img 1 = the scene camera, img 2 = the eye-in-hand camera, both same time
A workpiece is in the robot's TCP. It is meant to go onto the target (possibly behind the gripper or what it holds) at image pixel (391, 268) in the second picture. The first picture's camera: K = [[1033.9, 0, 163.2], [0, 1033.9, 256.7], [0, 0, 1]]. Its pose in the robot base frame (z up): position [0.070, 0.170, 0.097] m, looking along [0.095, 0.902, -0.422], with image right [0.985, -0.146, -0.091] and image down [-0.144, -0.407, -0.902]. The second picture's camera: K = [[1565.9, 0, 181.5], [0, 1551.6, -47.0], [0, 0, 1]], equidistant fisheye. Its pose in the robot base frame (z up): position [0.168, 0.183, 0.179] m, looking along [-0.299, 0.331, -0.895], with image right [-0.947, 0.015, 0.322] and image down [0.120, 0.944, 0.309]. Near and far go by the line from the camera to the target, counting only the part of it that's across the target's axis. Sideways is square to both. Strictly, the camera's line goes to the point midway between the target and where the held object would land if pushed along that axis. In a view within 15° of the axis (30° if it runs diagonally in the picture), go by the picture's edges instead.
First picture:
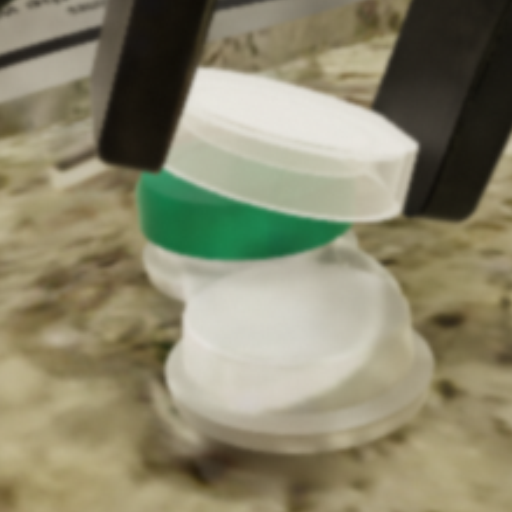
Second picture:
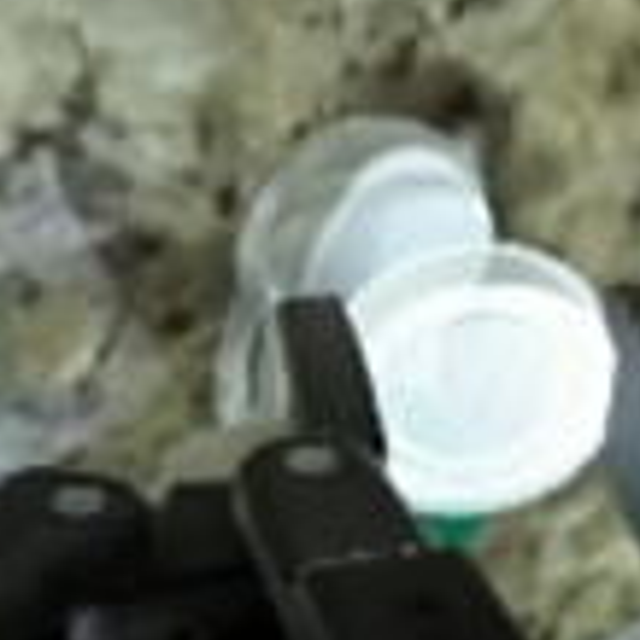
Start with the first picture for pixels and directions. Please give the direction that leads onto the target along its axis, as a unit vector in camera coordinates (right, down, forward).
[0.09, 0.90, 0.42]
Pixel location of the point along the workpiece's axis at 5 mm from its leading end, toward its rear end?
(279,127)
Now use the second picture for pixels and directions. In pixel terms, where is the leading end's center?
(466,365)
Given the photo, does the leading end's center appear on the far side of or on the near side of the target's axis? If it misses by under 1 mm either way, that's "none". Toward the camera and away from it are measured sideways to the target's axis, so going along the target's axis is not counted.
far side
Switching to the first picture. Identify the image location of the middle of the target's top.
(294,306)
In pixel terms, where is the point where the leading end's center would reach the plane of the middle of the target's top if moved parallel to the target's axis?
(274,294)
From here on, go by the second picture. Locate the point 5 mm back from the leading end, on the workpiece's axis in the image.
(473,392)
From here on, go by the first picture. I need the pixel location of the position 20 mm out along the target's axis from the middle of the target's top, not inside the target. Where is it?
(287,148)
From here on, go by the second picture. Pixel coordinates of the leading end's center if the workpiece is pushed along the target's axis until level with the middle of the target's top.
(401,293)
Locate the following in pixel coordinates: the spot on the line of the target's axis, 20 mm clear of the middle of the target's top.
(472,355)
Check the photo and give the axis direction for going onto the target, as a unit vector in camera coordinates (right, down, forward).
[-0.32, -0.31, 0.89]
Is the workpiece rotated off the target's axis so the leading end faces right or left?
right
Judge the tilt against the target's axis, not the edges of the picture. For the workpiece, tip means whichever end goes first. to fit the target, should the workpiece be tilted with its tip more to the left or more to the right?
left
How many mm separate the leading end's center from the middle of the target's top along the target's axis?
16.5 mm
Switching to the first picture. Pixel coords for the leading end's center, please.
(267,168)
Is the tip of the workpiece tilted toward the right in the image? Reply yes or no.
no
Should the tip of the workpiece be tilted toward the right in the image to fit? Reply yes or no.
yes
